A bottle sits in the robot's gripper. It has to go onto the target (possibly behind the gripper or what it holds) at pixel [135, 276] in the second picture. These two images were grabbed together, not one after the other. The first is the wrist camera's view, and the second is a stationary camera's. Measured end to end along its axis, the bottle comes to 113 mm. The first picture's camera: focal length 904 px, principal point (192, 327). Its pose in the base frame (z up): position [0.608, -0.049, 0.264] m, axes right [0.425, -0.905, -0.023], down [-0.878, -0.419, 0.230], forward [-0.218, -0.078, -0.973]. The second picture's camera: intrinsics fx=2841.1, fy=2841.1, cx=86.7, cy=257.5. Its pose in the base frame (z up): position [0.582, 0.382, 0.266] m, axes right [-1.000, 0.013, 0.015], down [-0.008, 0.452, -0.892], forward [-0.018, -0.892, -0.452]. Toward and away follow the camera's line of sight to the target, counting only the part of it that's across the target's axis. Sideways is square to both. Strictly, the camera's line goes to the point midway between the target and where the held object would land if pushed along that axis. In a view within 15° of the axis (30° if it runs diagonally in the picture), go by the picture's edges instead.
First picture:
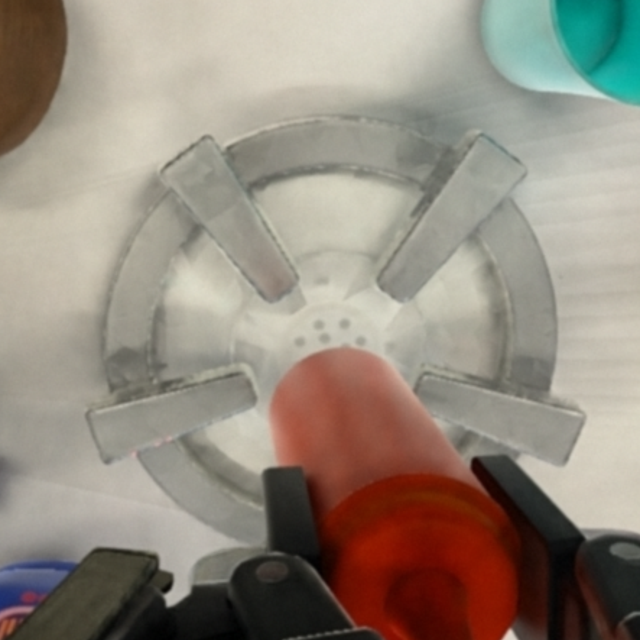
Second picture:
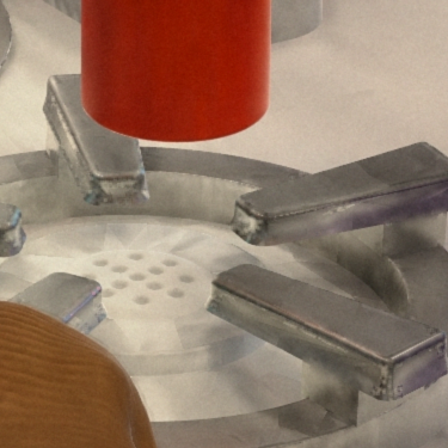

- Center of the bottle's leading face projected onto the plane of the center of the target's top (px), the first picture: (323, 374)

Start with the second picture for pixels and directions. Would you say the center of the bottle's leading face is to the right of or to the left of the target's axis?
Right

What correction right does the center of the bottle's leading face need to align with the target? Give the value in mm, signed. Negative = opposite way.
-7
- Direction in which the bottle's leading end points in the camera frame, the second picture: [0.00, 0.89, 0.46]
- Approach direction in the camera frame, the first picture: [0.02, -0.23, 0.97]

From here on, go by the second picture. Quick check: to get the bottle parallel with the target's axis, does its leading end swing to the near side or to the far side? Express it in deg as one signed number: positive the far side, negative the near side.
-1

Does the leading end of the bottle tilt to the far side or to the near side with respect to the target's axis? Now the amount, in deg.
Far side, 1°
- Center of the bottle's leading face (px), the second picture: (175, 105)
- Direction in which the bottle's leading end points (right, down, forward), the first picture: [0.02, -0.21, 0.98]
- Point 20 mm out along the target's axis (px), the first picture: (339, 372)
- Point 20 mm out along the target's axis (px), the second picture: (137, 183)
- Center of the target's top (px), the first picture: (330, 352)
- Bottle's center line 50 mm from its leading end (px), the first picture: (374, 493)
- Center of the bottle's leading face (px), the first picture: (339, 415)

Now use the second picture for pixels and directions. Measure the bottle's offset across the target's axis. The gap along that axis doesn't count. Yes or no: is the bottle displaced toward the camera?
No

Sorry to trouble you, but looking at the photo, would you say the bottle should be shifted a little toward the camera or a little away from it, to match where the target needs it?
toward
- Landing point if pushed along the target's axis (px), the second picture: (169, 274)

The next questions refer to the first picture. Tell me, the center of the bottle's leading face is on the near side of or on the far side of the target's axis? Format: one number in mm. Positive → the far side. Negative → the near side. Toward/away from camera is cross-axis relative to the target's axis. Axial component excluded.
5

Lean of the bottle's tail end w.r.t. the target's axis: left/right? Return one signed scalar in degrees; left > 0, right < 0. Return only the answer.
0
